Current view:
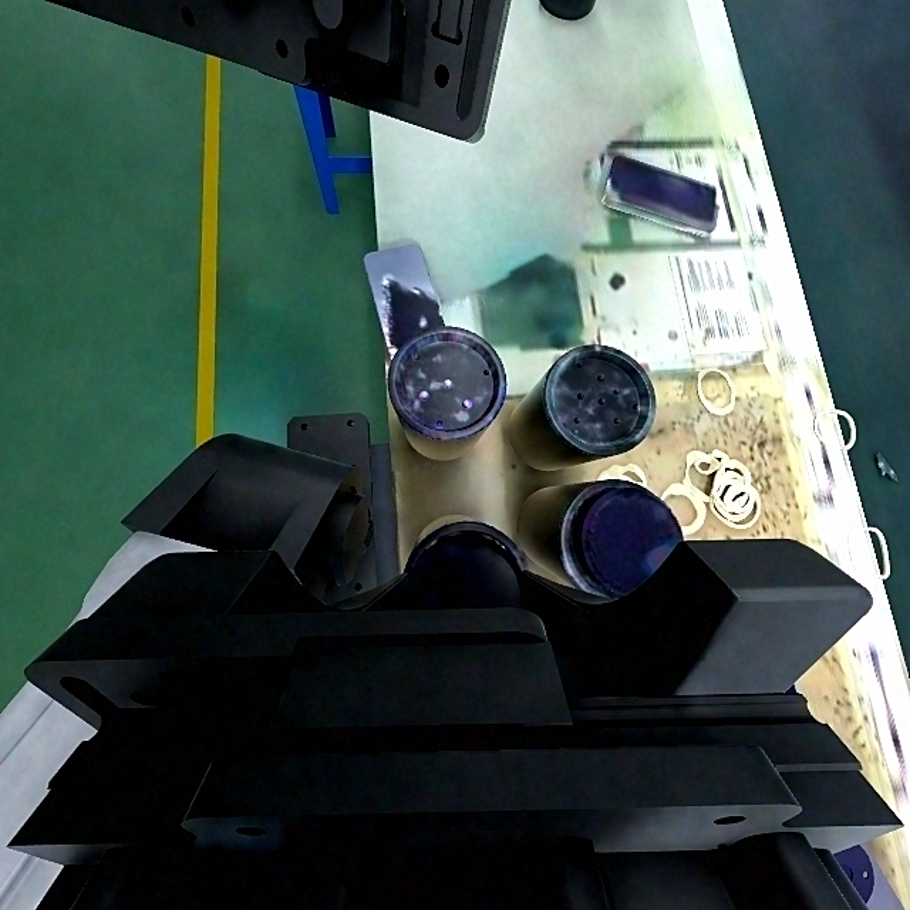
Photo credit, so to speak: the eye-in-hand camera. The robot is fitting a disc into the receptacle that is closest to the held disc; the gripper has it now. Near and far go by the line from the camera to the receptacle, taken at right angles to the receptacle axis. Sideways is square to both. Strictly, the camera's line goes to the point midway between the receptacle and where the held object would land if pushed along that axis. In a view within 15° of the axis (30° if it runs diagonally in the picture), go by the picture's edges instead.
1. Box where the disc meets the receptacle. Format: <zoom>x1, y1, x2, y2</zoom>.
<zoom>380, 430, 610, 660</zoom>
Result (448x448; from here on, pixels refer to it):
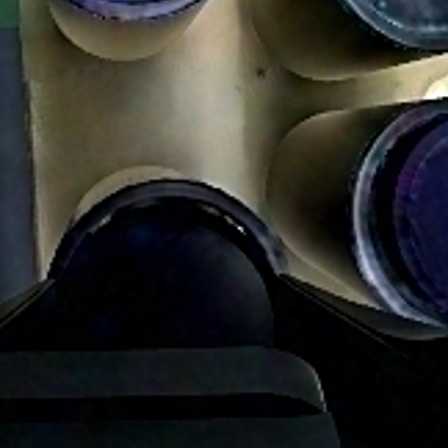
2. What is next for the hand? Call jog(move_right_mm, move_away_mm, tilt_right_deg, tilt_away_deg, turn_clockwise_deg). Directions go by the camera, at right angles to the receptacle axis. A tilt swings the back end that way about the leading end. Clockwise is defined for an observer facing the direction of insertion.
jog(0.7, 2.8, 4, 0, 0)
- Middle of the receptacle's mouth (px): (171, 310)
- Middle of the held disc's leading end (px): (166, 306)
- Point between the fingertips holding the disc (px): (161, 289)
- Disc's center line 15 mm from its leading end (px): (168, 325)
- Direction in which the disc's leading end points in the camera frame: [0.00, 0.12, 0.99]
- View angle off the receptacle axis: 16.2°
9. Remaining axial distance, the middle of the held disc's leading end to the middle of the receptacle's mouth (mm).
Unclear from this far: probably 2 to 21 mm. A closer look would help.
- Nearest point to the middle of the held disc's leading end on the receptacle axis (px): (173, 315)
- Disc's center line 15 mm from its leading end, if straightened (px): (173, 323)
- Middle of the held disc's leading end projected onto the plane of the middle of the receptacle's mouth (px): (165, 301)
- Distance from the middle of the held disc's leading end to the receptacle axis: 2.9 mm
